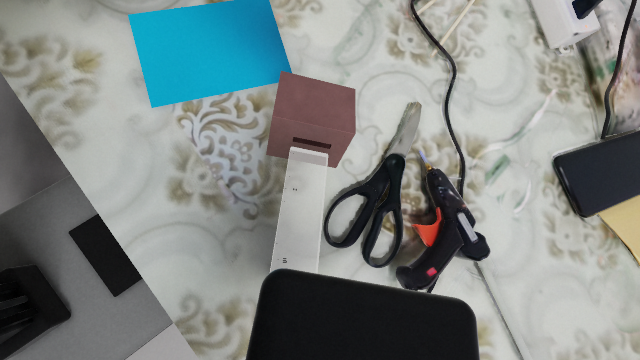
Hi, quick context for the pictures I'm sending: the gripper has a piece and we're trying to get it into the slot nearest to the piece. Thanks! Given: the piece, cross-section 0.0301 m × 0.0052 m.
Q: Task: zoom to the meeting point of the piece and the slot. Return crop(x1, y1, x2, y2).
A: crop(180, 100, 380, 300)
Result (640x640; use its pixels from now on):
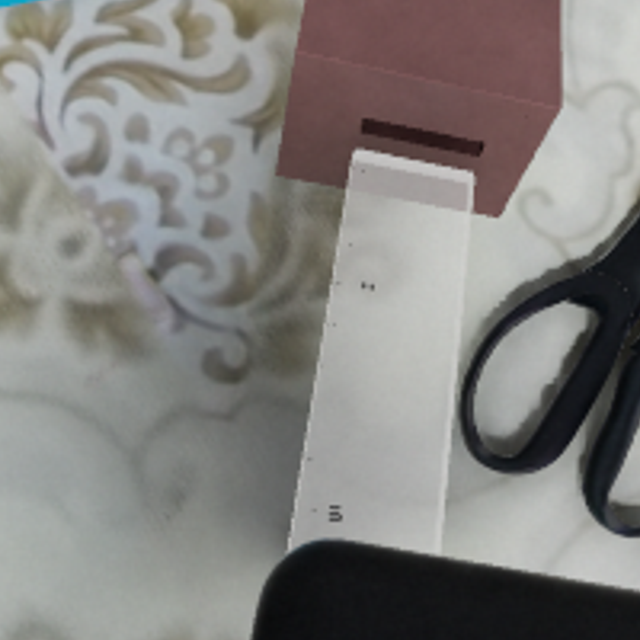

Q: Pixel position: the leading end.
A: (413, 165)

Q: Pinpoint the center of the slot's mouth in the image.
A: (422, 137)

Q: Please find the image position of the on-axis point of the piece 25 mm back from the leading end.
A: (402, 255)

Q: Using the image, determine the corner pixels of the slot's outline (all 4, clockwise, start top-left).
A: (363, 117), (486, 142), (479, 156), (359, 132)

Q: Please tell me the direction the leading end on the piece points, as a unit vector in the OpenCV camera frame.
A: [0.09, -0.88, 0.46]

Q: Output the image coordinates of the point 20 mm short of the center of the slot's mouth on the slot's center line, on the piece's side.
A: (416, 204)

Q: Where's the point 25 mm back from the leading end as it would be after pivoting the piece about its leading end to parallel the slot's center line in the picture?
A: (405, 252)

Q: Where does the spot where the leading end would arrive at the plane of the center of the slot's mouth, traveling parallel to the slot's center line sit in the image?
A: (416, 138)

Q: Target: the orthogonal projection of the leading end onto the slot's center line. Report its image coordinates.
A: (420, 164)

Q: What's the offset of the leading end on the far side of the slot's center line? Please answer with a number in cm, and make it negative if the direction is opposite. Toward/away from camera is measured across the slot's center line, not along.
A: +0.07

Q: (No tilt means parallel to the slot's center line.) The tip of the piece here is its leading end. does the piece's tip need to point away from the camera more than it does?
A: yes

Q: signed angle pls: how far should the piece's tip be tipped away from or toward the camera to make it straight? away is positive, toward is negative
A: +3°
